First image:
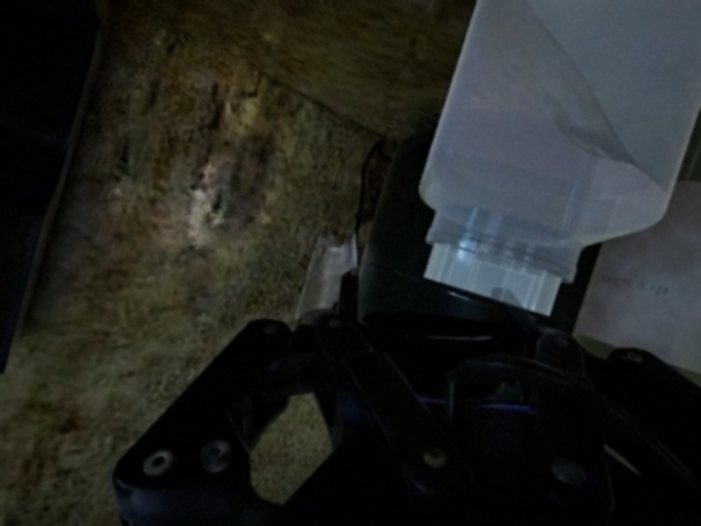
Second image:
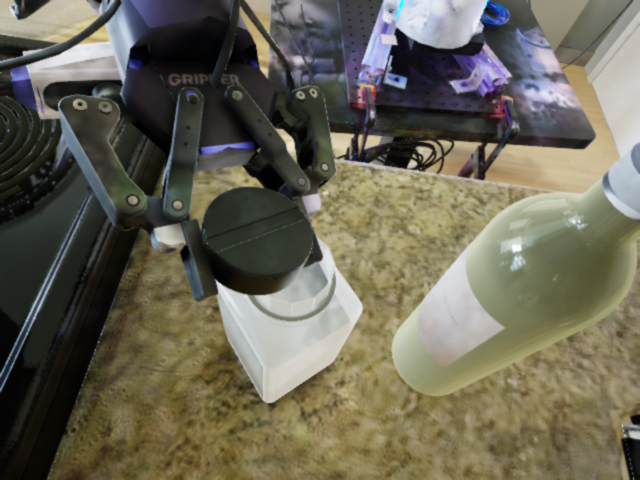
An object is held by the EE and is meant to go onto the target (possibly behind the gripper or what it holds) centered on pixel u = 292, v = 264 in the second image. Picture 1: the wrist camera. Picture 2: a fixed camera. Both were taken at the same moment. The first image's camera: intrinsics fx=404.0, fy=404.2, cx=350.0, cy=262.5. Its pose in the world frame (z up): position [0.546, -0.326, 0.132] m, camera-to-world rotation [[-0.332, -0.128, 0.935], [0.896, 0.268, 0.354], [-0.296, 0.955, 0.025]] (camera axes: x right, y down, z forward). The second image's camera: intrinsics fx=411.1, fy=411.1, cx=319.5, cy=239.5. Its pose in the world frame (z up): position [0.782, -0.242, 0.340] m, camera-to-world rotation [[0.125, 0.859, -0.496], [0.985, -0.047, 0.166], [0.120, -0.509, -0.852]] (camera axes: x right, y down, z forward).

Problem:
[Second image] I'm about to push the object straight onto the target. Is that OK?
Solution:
No. Tilt the object's back end 12° left and 7° toward the camera, pivoting on its leading end. Move the object 2.19 cm right. Then slide it straight on.
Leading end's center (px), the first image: (428, 323)
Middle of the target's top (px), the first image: (483, 295)
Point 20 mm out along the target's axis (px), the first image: (468, 343)
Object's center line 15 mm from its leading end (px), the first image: (426, 363)
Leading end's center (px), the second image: (252, 249)
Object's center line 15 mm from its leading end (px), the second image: (258, 232)
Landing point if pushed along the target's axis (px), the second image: (253, 263)
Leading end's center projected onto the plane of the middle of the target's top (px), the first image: (441, 282)

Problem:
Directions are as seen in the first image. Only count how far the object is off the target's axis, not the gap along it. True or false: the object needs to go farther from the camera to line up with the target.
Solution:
True

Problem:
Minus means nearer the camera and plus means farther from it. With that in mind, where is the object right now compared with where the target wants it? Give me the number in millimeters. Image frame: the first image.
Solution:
-14.7 mm
